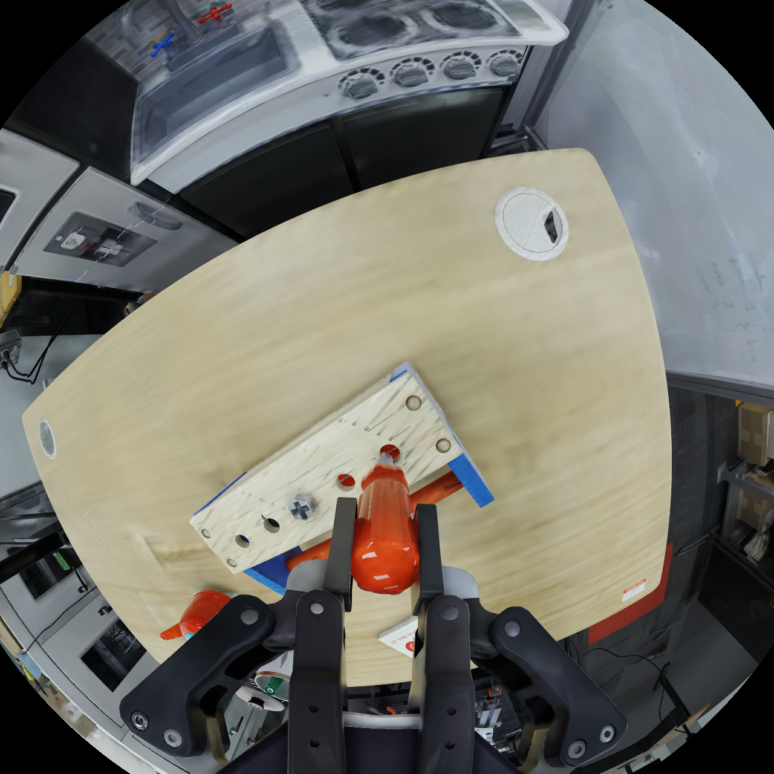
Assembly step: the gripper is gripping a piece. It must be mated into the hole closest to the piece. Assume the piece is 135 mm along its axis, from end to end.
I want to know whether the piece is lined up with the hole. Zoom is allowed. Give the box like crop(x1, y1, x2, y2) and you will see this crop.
crop(330, 400, 430, 500)
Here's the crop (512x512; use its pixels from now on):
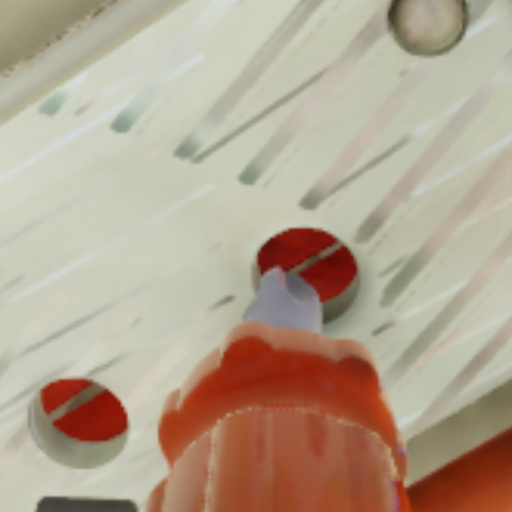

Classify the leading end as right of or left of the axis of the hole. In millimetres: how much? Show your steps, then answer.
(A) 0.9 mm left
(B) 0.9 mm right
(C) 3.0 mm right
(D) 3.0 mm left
Leading end at [281, 283], hole at [304, 277]
Gap along the axis ≈ 1.7 mm
Pushed straight in, it lands at [282, 279]
Its miss has a component of 22.1 px left
Scale that way ≈ 7.25 px/mm
Offset = 22.1 / 7.25 = 3.0 mm
=> D

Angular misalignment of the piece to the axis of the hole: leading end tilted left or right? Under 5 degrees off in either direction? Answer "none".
none

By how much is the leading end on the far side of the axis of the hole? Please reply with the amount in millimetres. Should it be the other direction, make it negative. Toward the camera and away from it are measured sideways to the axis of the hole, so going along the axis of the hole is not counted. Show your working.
Leading end at [281, 283], hole at [304, 277]
Gap along the axis ≈ 1.7 mm
Pushed straight in, it lands at [282, 279]
Its miss has a component of 5.4 px away from the camera
Scale that way ≈ 6.71 px/mm
Offset = 5.4 / 6.71 = 0.8 mm
=> +0.8

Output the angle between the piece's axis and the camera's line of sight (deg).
16 degrees

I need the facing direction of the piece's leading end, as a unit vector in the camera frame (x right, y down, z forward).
[-0.01, -0.07, 1.00]

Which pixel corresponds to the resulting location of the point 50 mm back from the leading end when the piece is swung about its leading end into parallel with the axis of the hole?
[252, 440]

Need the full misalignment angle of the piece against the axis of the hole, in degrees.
6 degrees

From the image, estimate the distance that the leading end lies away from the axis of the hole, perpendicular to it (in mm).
3.2 mm
